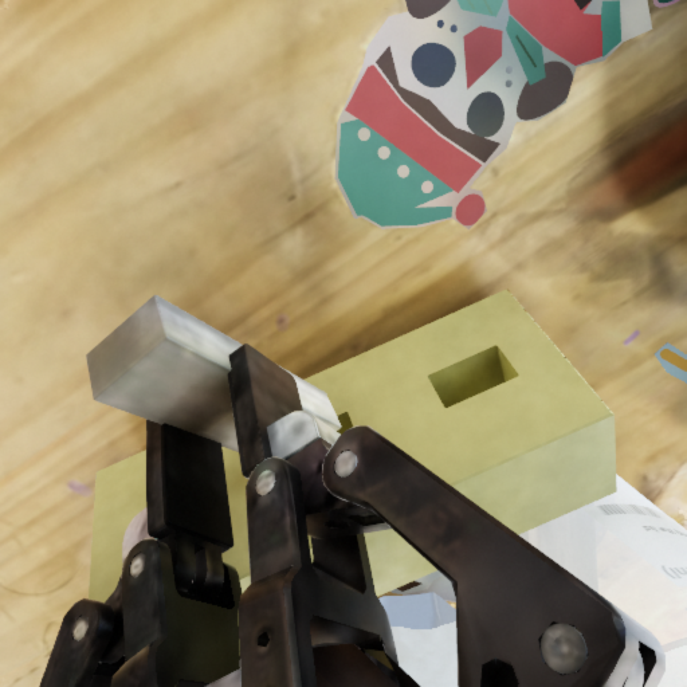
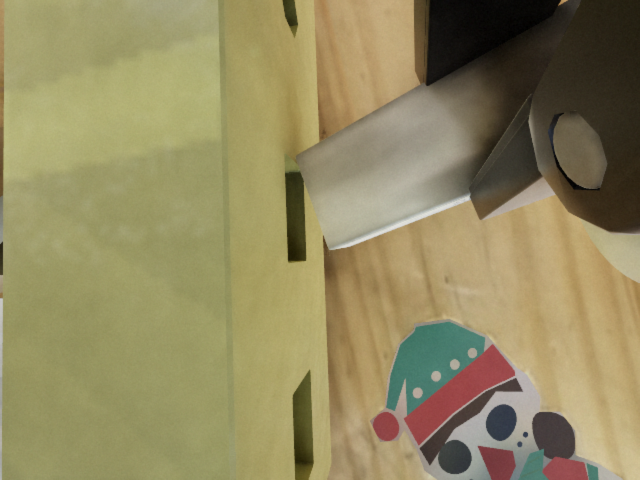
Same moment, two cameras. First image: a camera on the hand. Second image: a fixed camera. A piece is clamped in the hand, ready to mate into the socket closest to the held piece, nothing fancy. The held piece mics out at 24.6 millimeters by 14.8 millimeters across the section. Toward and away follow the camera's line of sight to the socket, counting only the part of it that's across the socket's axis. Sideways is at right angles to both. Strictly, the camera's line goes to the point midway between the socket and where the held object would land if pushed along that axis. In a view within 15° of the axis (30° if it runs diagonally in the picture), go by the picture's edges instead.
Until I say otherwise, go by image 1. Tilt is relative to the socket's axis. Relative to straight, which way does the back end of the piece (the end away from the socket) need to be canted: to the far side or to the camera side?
Far side
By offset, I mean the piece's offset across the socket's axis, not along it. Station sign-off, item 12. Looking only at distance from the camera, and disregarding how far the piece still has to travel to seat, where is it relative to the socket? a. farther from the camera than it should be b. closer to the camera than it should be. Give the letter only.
a
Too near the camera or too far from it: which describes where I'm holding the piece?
Too far from it.
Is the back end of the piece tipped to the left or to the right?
left
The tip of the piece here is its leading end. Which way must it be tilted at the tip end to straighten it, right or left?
left
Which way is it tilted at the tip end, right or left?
right
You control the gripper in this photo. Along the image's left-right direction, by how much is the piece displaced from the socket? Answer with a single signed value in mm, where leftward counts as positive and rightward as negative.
+1.3 mm
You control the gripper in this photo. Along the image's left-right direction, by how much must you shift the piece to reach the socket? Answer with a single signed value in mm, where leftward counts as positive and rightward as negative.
-1.3 mm
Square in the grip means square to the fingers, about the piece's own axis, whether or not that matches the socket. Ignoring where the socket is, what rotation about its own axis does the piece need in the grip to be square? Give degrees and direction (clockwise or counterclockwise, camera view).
4° clockwise
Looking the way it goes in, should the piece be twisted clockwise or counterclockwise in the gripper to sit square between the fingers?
It should be twisted clockwise in the gripper.
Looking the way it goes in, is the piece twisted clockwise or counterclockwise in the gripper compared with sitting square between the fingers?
It's twisted counterclockwise in the gripper.
